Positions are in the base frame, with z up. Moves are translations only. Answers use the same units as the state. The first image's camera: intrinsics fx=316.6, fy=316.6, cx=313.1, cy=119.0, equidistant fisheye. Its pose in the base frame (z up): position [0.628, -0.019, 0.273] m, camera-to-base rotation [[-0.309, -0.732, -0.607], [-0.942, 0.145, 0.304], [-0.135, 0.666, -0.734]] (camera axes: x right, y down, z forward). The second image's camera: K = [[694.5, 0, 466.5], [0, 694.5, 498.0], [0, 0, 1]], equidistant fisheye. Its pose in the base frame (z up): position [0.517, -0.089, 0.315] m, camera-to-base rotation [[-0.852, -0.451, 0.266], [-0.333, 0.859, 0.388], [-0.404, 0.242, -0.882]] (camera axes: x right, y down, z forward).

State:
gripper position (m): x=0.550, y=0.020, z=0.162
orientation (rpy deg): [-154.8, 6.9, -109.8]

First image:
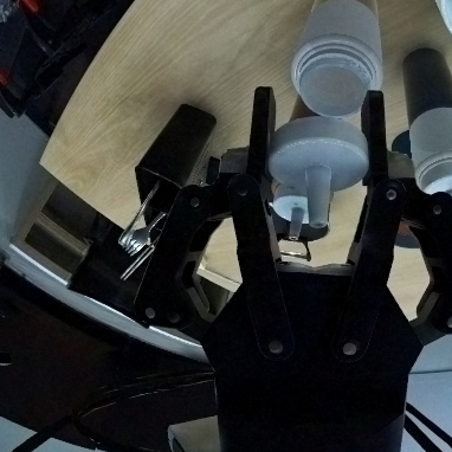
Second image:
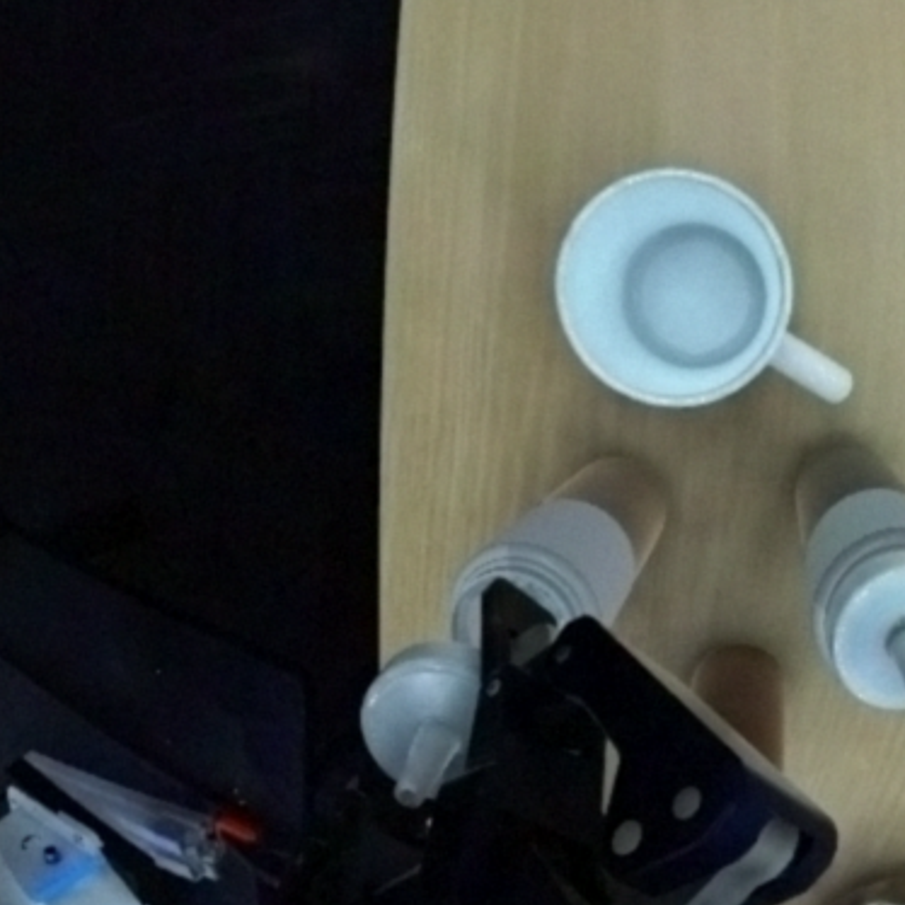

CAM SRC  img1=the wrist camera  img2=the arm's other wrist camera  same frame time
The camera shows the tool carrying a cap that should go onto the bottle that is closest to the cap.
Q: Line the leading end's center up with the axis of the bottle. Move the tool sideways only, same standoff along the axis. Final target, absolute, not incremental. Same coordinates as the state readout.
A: x=0.551, y=0.016, z=0.162
